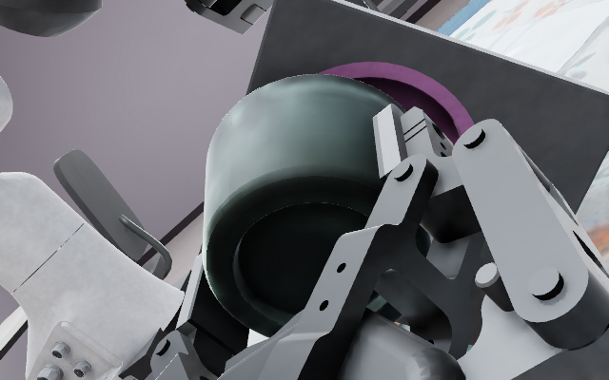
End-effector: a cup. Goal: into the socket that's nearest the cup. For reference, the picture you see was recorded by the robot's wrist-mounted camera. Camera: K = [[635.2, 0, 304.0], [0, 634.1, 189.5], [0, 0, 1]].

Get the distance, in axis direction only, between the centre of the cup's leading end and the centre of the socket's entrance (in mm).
26 mm
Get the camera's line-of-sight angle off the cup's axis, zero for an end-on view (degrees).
32°
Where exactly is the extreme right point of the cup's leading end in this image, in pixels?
(430, 171)
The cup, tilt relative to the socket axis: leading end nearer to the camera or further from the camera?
nearer
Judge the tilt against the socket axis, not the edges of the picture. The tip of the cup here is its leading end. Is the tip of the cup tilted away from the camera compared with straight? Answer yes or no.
no
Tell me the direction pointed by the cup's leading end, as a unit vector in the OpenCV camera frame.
[0.02, -0.55, 0.84]
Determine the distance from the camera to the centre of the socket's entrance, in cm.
25.0 cm
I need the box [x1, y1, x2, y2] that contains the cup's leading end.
[206, 74, 429, 262]
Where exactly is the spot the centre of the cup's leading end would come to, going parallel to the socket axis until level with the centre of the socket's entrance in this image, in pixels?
(319, 155)
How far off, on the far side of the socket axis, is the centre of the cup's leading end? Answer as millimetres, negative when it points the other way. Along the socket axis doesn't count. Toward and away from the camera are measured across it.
-10
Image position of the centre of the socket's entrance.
(367, 178)
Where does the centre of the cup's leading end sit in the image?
(317, 177)
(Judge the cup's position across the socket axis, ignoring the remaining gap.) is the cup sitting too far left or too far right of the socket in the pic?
too far left
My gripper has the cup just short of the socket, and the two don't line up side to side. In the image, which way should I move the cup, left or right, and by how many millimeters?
Right, 18 mm
